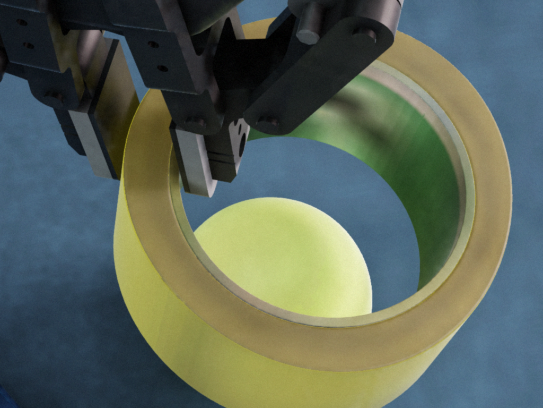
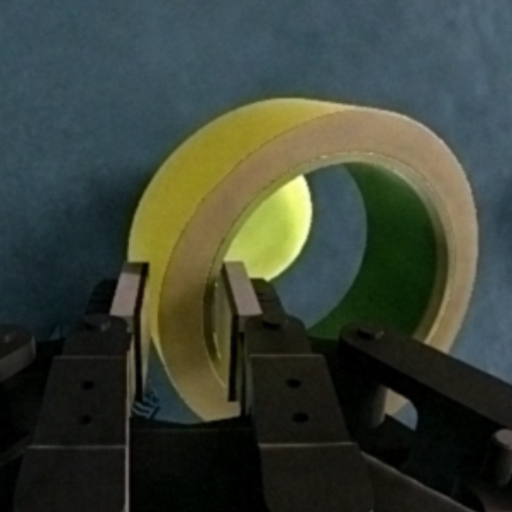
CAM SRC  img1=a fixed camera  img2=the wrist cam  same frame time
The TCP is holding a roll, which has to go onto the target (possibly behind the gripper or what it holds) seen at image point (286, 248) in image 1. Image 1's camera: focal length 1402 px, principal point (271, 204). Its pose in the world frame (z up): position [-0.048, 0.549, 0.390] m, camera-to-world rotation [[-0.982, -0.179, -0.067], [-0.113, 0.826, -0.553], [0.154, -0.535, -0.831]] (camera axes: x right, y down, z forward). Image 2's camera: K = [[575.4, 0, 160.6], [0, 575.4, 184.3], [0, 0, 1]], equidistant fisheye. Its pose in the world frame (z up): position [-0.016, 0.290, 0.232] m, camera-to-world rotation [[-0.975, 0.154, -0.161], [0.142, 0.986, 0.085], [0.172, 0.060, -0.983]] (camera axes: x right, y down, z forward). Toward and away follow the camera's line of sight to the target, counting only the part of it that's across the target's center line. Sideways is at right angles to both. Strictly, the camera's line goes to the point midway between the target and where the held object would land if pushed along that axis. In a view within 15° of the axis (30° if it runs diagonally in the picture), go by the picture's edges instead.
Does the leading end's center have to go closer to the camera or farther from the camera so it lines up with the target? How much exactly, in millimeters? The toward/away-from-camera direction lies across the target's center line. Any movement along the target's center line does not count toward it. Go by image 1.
farther, 7.5 mm
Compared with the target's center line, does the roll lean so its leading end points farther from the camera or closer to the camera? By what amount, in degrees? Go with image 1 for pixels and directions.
farther, 8°
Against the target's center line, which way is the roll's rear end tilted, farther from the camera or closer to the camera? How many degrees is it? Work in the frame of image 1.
closer, 8°
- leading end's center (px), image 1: (293, 251)
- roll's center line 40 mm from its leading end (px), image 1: (318, 193)
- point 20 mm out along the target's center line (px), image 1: (297, 212)
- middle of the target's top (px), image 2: (259, 220)
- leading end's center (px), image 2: (275, 245)
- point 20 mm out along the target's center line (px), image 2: (279, 227)
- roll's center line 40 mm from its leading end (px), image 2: (327, 284)
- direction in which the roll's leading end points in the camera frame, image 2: [-0.20, -0.19, 0.96]
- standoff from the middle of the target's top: 11.2 mm
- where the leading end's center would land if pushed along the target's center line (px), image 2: (264, 240)
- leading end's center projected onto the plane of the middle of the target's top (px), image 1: (287, 270)
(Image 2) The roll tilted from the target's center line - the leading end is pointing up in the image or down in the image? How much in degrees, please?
up, 6°
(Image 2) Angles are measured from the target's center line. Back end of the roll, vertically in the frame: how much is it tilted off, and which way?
6°, down
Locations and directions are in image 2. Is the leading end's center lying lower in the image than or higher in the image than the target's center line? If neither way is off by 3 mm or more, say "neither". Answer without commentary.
lower
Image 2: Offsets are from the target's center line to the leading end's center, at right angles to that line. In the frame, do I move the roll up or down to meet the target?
up
